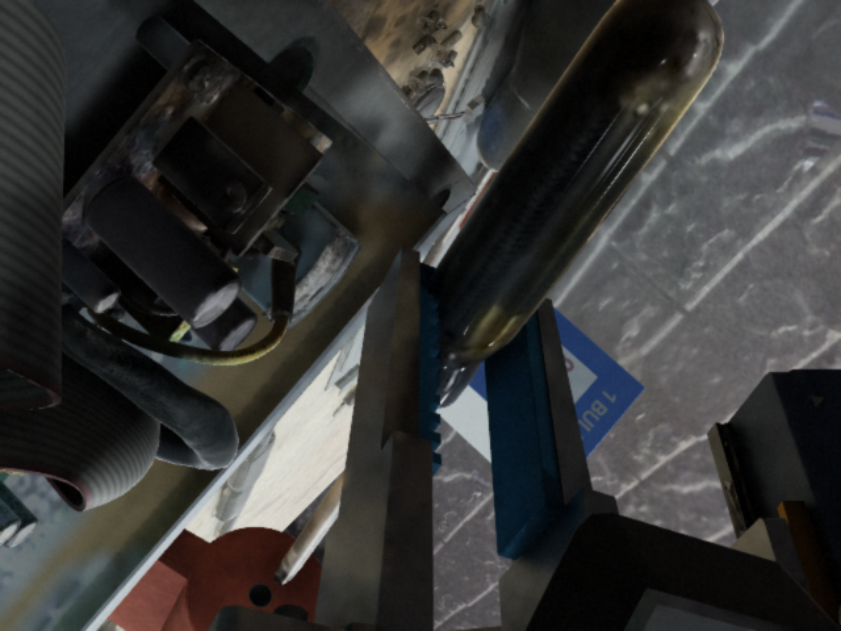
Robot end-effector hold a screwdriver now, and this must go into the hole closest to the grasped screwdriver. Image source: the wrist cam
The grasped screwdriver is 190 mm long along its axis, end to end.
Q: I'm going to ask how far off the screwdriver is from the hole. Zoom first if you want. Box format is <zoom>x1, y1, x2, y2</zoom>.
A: <zoom>200, 480, 340, 620</zoom>
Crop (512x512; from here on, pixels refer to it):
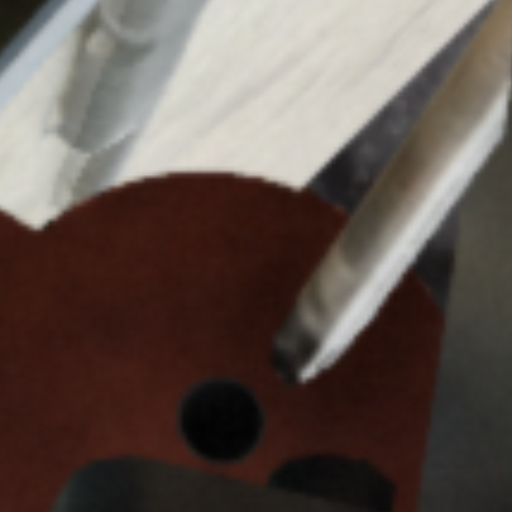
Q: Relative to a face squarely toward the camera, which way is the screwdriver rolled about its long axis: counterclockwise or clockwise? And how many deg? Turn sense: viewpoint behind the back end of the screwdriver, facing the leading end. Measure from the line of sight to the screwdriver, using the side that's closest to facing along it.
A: Clockwise, 22°
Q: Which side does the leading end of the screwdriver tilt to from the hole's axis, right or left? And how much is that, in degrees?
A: Left, 2°
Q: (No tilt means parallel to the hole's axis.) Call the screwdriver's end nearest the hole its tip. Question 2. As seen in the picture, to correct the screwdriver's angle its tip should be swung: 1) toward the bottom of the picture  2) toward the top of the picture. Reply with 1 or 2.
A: 2
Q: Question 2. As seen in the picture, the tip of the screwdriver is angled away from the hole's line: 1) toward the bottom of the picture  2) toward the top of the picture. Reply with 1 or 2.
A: 1
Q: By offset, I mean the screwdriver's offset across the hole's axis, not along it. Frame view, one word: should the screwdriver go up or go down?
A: down
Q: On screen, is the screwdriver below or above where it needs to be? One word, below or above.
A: above
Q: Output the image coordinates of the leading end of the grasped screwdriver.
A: x=285, y=376
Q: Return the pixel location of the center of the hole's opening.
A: x=221, y=421
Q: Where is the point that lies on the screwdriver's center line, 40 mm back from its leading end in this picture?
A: x=460, y=129
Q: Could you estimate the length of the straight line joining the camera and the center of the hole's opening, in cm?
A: 26.8 cm
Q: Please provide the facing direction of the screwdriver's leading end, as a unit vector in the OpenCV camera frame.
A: [-0.40, 0.61, 0.68]
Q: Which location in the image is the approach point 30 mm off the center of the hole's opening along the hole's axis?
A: x=329, y=267
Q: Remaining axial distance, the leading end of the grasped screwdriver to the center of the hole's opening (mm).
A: 3.0 mm
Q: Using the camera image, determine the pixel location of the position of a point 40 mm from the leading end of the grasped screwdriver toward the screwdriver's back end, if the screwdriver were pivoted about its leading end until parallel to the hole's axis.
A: x=442, y=159
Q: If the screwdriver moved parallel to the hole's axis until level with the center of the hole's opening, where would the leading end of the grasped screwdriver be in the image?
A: x=275, y=390
